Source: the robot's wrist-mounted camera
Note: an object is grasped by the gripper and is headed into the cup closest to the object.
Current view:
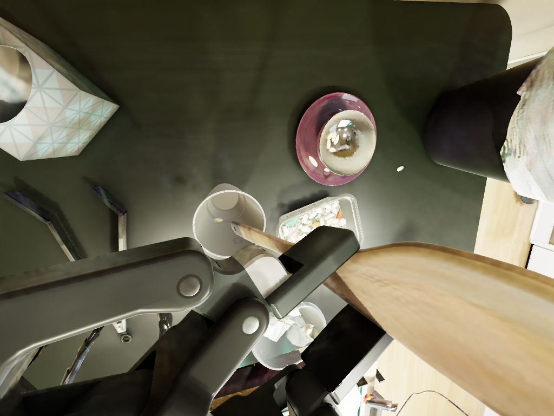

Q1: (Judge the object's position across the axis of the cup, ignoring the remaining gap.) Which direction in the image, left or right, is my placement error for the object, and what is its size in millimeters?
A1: Right, 4 mm
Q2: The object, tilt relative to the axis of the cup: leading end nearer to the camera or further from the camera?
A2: Further
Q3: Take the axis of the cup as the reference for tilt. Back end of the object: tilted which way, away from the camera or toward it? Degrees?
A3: Toward the camera, 12°
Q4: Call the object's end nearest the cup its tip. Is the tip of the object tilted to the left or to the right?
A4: The tip is tilted to the left.
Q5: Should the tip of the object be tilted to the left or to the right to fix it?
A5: The tip should be tilted to the right.
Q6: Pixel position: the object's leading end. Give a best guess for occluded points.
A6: [234, 227]
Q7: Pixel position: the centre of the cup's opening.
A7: [230, 225]
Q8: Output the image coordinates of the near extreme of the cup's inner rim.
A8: [223, 192]
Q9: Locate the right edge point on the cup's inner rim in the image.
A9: [263, 217]
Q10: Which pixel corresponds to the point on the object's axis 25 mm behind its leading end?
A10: [239, 229]
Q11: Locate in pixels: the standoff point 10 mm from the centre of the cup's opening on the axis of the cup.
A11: [231, 228]
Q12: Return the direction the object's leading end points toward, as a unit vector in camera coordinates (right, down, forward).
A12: [-0.39, -0.03, 0.92]
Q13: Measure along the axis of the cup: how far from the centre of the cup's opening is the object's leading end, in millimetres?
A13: Unclear at this size: roughly 0 to 30 mm. A closer look would settle it.
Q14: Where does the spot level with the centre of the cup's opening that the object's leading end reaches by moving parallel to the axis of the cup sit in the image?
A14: [233, 222]
